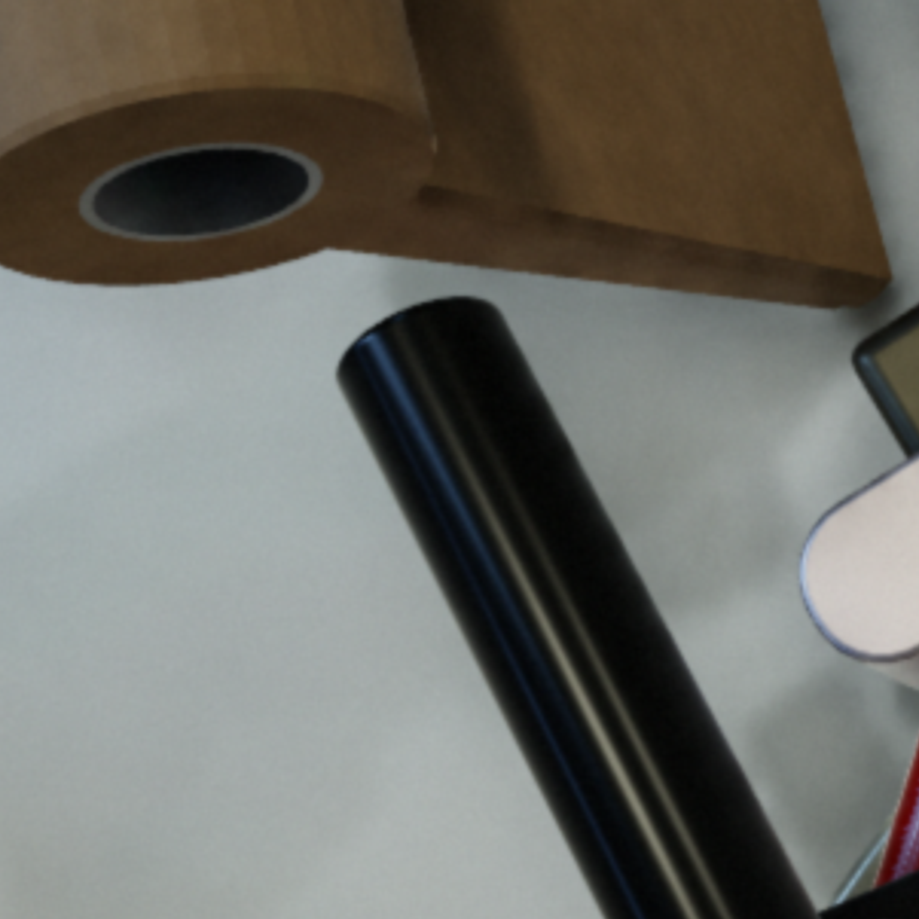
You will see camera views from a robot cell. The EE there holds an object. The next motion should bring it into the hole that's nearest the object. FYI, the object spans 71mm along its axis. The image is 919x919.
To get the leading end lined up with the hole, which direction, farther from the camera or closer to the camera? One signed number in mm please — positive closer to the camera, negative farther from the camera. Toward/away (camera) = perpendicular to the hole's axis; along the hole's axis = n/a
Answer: -2.3
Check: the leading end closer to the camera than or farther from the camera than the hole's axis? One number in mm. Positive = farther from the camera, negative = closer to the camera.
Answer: -2.3
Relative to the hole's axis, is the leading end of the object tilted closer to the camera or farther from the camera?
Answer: Farther
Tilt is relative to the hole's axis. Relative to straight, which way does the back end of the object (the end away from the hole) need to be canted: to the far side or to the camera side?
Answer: Far side
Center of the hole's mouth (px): (202, 193)
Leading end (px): (416, 342)
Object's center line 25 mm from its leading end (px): (640, 779)
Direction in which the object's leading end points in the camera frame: [-0.47, -0.86, 0.22]
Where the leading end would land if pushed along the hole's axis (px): (370, 145)
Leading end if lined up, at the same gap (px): (246, 390)
